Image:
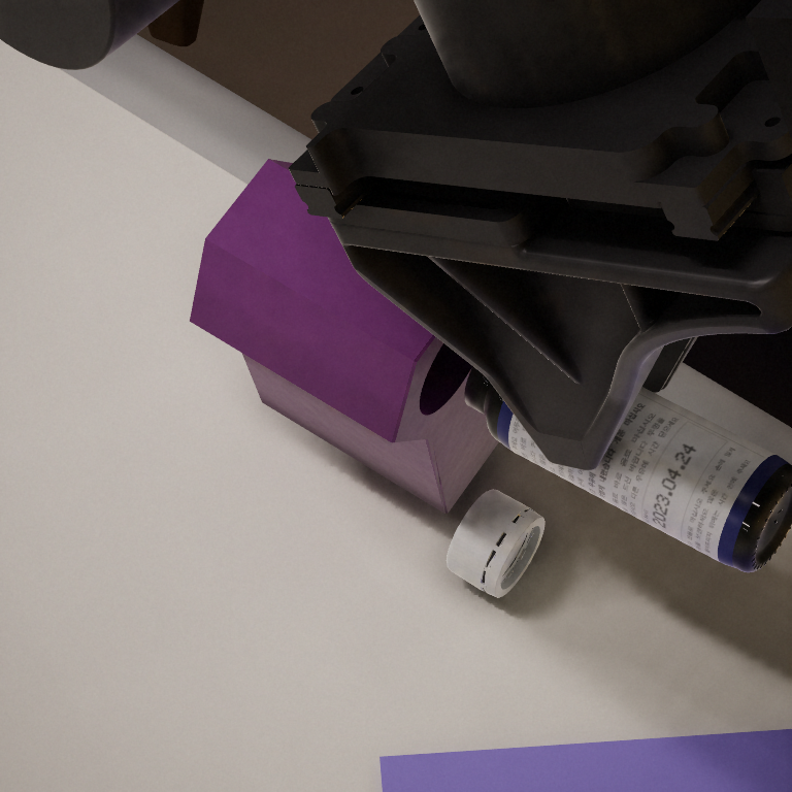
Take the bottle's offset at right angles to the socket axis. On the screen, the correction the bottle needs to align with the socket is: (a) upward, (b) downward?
(b) downward
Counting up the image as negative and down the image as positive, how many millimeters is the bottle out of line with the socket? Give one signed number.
-1.4 mm
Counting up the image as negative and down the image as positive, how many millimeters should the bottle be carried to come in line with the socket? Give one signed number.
+1.4 mm
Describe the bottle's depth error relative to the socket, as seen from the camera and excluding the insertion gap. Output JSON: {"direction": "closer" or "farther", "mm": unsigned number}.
{"direction": "closer", "mm": 1.9}
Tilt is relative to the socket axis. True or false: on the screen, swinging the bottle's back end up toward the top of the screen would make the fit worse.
True
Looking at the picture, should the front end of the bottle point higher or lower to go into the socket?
higher
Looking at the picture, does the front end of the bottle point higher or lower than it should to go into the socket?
lower
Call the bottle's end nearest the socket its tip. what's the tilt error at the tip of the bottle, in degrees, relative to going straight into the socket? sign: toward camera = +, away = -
-5.6°
